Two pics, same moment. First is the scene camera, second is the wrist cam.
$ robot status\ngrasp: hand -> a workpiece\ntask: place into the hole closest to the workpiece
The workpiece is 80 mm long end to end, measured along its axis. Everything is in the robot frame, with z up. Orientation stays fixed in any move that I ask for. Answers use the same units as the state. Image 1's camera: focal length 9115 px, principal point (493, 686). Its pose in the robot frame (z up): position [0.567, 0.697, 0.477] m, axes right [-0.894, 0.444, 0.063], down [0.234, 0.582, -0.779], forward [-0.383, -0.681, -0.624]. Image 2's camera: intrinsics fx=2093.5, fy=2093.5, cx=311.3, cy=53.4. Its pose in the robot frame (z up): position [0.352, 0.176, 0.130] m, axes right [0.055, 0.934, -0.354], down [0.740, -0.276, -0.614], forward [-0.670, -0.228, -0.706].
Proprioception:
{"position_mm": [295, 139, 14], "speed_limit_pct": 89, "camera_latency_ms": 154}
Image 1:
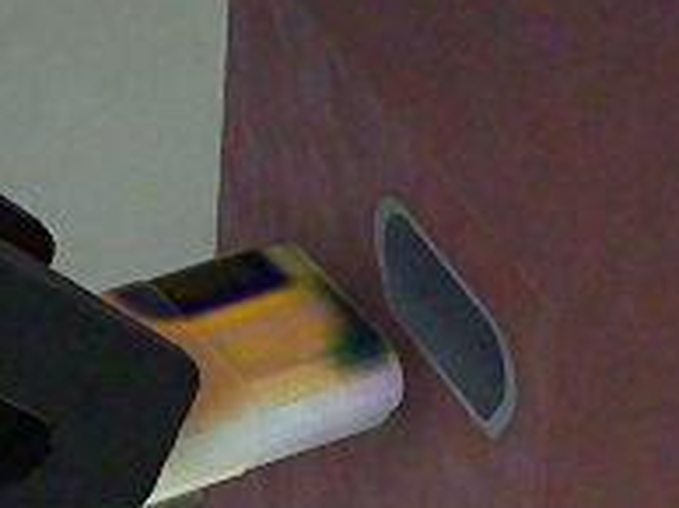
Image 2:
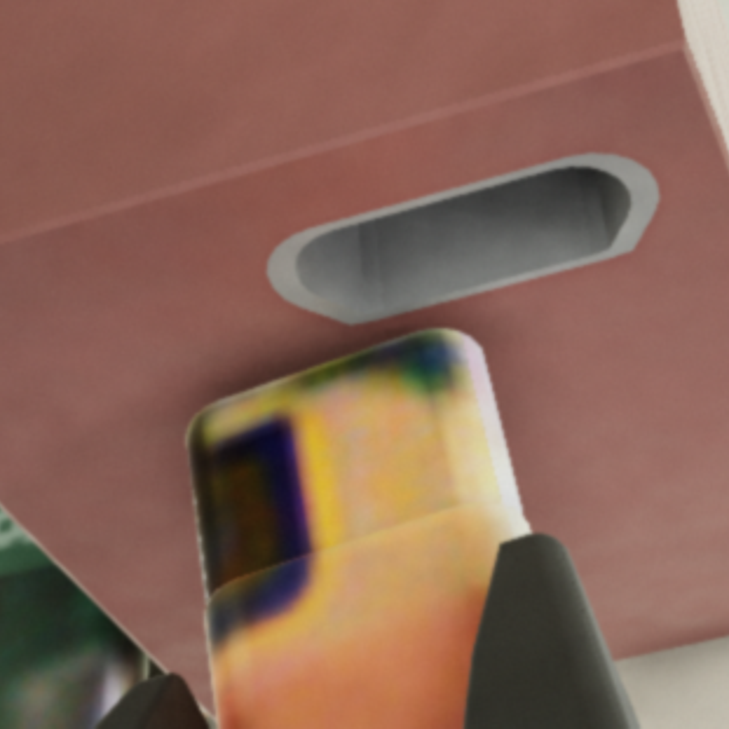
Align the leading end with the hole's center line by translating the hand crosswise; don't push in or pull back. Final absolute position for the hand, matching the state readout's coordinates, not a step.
[295, 152, 23]
